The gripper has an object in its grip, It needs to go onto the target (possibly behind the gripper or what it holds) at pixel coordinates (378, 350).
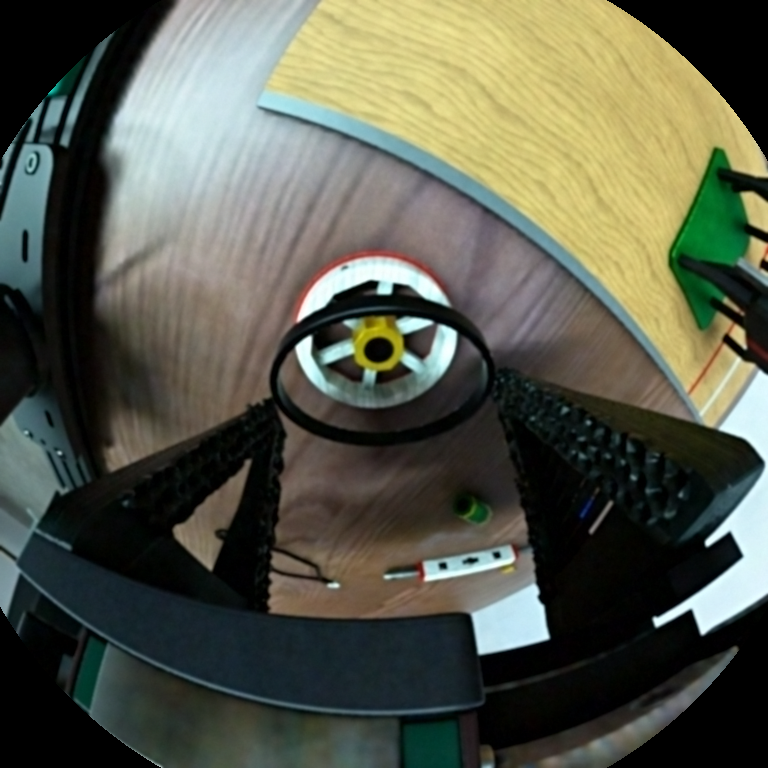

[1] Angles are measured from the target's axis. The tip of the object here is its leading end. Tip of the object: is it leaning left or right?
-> Right.
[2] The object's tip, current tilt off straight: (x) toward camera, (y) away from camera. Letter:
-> x
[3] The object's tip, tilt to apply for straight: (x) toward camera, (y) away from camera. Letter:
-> y
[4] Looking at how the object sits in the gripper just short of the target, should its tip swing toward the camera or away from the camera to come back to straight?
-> Its tip should swing 16° away from the camera.
